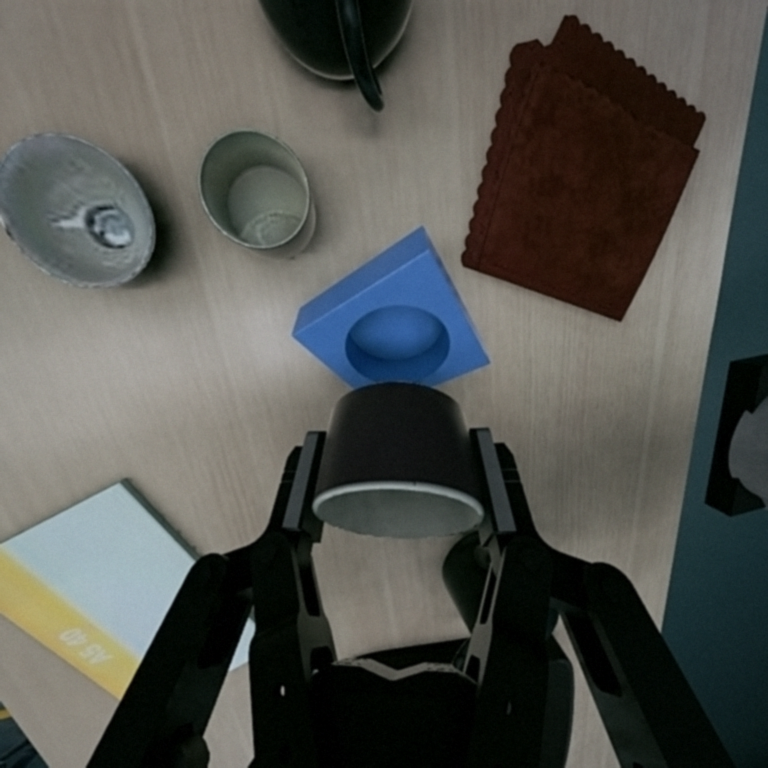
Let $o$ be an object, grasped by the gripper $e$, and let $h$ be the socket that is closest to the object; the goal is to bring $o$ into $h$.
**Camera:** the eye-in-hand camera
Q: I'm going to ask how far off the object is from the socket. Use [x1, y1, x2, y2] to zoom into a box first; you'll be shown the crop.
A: [160, 160, 540, 540]
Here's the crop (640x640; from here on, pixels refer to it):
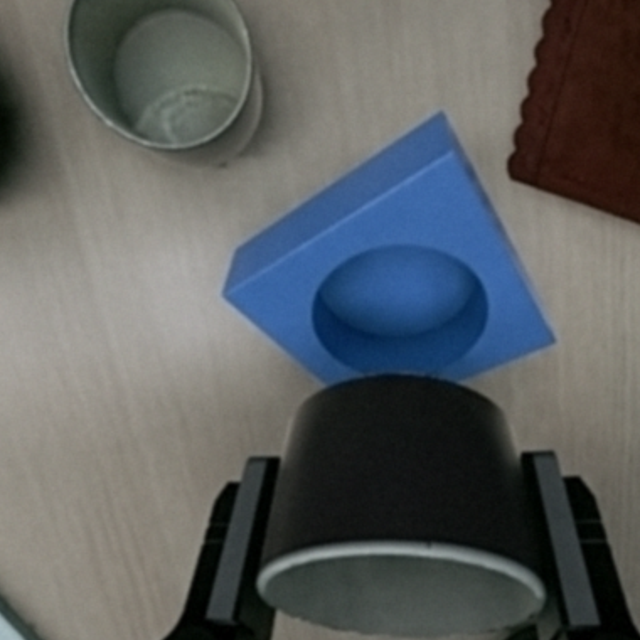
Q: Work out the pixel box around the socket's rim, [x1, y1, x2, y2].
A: [312, 244, 488, 378]
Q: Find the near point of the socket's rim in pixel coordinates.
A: [395, 244]
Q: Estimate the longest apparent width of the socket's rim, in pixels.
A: 177
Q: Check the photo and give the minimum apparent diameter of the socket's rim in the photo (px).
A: 133
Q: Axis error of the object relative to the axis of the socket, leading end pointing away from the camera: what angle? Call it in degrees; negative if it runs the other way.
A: 0
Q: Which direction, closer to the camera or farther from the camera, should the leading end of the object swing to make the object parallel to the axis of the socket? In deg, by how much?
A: 0 degrees
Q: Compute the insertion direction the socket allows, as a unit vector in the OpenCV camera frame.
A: [-0.01, -0.76, 0.66]
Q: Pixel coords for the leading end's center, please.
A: [399, 438]
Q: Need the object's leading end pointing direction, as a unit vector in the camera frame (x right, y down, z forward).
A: [0.05, -0.76, 0.65]
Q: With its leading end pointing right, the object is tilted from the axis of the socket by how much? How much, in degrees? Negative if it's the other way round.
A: 3
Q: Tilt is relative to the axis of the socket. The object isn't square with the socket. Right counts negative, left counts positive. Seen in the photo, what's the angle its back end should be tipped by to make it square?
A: -3°
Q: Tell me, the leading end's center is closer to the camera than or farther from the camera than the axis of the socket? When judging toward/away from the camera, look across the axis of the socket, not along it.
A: Closer
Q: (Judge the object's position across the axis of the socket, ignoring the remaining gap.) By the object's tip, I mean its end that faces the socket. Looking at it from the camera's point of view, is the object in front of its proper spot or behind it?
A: front
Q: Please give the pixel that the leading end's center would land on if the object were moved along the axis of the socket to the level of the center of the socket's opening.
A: [392, 300]
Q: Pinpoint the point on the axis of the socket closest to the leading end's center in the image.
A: [408, 456]
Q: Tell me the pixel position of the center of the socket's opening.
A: [399, 320]
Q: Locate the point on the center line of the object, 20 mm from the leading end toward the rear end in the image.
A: [398, 510]
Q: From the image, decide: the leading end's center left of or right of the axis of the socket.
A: Left
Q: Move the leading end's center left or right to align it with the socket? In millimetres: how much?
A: 2.1 mm right
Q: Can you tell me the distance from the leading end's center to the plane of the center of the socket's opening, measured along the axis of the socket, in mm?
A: 55.3
